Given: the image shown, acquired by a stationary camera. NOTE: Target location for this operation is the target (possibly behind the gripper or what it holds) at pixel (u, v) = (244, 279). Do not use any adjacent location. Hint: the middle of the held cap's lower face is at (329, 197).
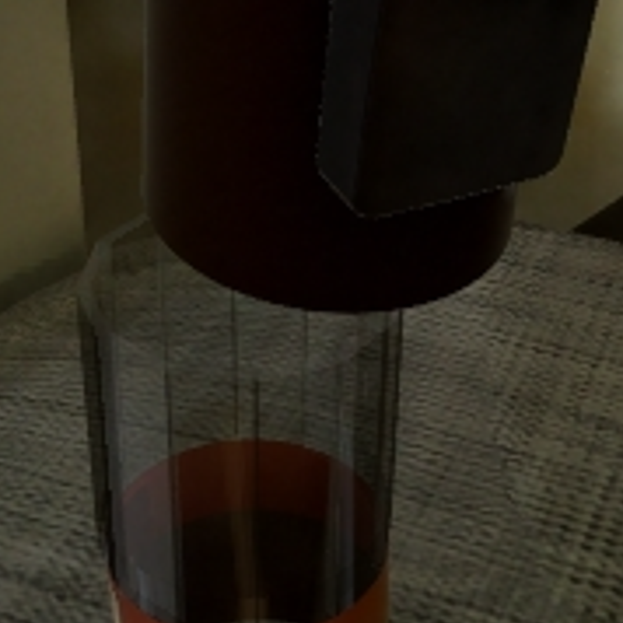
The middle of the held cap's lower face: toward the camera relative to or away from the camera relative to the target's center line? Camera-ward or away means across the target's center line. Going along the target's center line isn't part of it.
Away
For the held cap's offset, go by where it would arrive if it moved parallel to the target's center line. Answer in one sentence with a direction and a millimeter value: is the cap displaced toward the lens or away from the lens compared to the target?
It is displaced 9.2 mm away from the lens.
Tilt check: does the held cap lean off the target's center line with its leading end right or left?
Left
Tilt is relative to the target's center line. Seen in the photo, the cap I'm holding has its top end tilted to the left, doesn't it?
No
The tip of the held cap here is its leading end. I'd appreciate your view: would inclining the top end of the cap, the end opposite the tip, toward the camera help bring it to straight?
No
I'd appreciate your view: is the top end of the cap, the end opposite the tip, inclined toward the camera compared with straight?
Yes
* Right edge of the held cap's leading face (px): (512, 210)
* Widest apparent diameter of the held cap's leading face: 371 px
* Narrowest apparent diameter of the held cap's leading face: 214 px
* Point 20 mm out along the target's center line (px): (241, 103)
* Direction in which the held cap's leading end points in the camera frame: [-0.11, 0.79, 0.60]
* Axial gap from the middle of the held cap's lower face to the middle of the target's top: 4.0 mm
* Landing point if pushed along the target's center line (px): (328, 229)
